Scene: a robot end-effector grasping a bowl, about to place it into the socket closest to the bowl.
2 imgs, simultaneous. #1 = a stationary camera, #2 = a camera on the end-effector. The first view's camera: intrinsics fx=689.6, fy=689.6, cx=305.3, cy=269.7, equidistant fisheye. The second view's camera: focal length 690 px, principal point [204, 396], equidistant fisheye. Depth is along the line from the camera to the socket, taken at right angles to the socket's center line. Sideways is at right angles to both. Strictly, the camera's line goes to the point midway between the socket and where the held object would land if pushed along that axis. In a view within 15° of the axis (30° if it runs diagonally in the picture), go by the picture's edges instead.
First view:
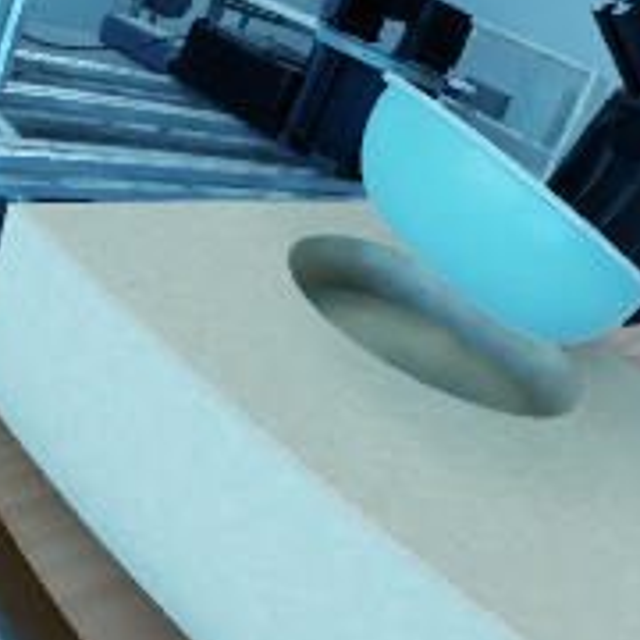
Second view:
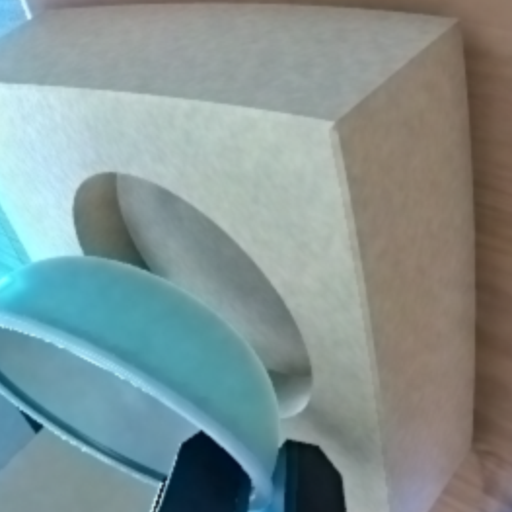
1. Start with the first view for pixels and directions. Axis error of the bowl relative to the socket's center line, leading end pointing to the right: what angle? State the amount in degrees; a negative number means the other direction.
-12
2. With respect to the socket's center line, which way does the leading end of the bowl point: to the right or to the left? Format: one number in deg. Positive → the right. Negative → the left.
-12
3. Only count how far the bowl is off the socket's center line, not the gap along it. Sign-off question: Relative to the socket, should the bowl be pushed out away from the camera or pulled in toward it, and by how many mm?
In toward the camera, 3.1 mm
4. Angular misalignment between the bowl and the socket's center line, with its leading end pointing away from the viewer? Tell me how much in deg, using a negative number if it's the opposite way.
-8
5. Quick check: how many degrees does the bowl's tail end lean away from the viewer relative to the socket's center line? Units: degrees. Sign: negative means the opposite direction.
+8
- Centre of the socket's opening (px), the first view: [441, 314]
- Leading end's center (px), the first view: [453, 271]
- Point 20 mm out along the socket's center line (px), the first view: [484, 230]
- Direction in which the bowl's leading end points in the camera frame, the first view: [-0.59, 0.76, 0.26]
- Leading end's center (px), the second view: [160, 325]
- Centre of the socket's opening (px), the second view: [183, 304]
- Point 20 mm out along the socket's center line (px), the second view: [119, 366]
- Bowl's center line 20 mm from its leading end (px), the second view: [113, 407]
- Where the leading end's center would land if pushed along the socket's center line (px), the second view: [187, 299]
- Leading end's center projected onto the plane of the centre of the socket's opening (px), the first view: [435, 306]
